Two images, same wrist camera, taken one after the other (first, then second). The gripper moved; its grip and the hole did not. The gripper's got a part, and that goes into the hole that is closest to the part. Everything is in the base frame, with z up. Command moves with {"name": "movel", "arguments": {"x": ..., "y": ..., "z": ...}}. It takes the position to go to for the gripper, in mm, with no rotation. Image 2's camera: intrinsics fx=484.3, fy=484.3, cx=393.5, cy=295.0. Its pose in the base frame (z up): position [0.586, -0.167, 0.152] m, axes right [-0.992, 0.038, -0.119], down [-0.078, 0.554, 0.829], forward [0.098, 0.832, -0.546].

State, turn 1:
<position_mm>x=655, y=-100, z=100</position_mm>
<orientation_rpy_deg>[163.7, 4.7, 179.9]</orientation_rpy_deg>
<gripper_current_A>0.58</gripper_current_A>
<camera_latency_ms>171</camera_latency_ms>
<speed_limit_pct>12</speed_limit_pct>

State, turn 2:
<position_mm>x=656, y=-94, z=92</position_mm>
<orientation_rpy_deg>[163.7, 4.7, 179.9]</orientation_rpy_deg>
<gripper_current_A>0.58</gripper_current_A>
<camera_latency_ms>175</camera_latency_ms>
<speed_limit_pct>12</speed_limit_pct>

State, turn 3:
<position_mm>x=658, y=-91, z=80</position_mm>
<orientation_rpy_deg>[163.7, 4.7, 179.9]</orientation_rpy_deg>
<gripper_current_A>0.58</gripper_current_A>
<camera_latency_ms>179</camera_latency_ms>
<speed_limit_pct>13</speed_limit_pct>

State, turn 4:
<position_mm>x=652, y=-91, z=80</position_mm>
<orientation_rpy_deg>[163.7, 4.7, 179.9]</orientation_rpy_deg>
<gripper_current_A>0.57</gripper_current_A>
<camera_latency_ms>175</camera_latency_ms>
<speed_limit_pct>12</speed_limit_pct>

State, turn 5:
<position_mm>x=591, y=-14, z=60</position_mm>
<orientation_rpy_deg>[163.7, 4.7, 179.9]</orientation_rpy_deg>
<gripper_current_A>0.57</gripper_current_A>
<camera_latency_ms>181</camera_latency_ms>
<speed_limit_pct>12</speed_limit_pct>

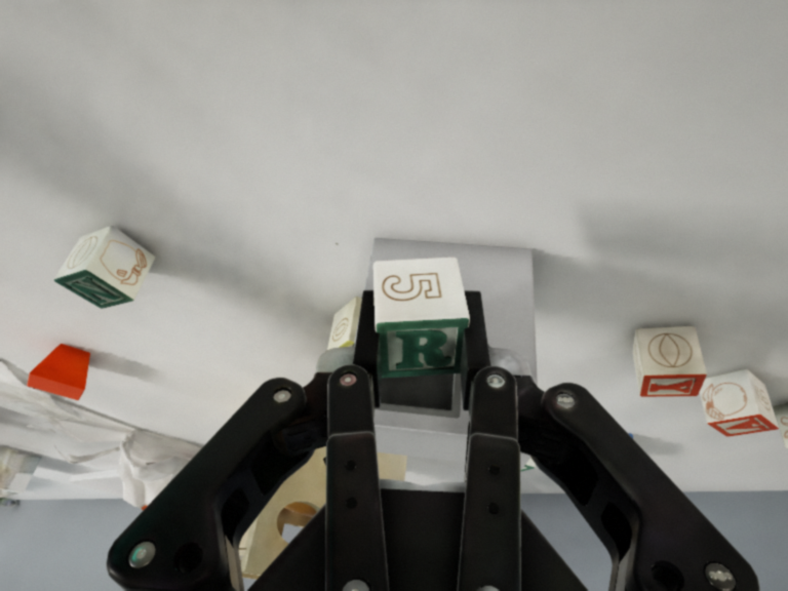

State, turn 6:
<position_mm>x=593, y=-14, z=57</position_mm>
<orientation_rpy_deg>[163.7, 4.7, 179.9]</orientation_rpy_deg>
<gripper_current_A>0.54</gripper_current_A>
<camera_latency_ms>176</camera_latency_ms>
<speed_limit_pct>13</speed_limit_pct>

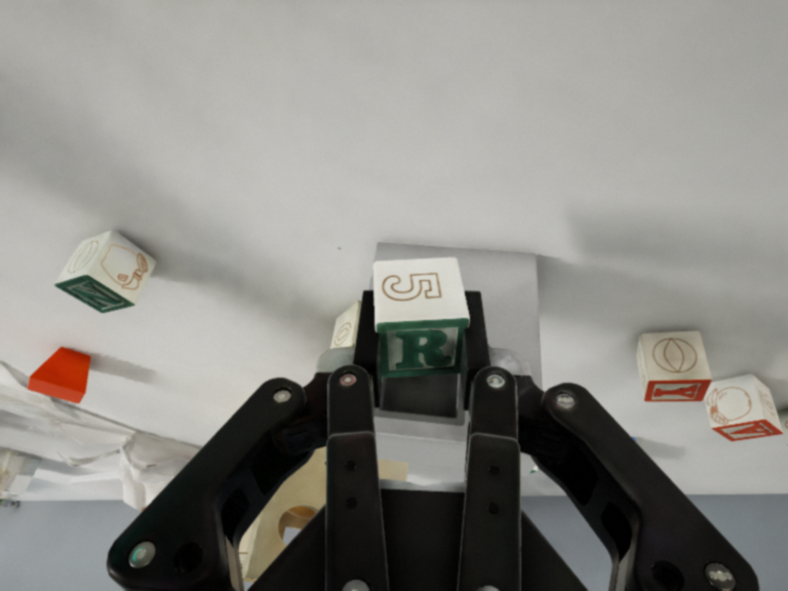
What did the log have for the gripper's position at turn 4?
x=652, y=-91, z=80
